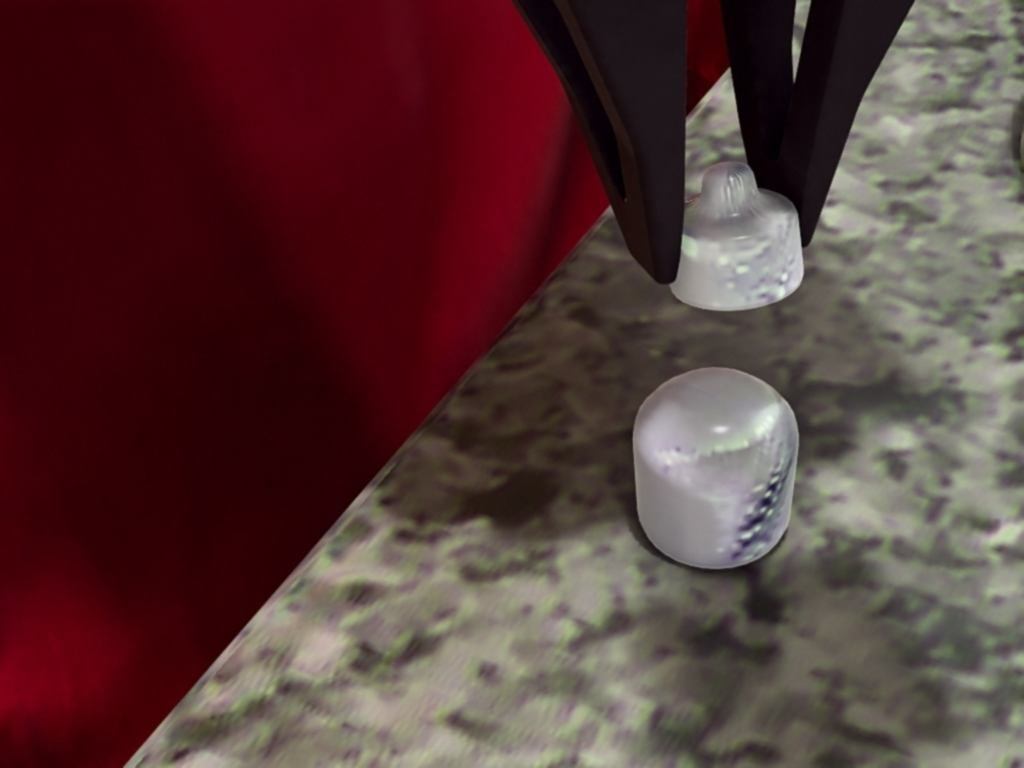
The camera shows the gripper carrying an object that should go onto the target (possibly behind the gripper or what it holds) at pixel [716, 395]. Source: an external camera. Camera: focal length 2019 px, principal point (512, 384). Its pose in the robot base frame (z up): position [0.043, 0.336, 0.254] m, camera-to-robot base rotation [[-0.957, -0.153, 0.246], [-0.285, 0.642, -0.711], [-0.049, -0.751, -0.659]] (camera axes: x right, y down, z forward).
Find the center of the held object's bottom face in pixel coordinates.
(736, 282)
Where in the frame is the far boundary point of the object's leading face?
(738, 253)
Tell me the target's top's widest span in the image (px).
97
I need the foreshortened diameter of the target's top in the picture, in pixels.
63
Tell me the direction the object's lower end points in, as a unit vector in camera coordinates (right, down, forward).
[0.12, 0.87, 0.48]
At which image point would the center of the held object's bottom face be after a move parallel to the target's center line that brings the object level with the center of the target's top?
(733, 384)
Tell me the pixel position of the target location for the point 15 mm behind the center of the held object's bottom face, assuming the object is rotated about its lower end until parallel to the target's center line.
(738, 211)
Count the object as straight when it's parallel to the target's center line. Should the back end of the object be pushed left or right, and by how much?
Right, 6°
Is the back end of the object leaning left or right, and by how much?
Left, 6°
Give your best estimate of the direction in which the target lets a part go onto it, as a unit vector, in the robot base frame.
[0.00, 0.00, -1.00]
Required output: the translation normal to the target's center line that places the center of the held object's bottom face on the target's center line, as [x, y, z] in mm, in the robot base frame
[2.3, 3.5, 0.0]
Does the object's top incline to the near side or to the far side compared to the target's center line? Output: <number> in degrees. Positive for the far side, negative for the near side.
+12
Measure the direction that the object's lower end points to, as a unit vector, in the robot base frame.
[-0.13, 0.18, -0.97]
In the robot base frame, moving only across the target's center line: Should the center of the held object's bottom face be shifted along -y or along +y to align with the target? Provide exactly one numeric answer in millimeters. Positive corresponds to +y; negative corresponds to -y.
+4
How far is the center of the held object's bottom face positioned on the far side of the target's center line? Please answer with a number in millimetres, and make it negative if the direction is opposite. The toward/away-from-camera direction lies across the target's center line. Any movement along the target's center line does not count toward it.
+3
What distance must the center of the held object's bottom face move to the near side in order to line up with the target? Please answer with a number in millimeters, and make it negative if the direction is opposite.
+3
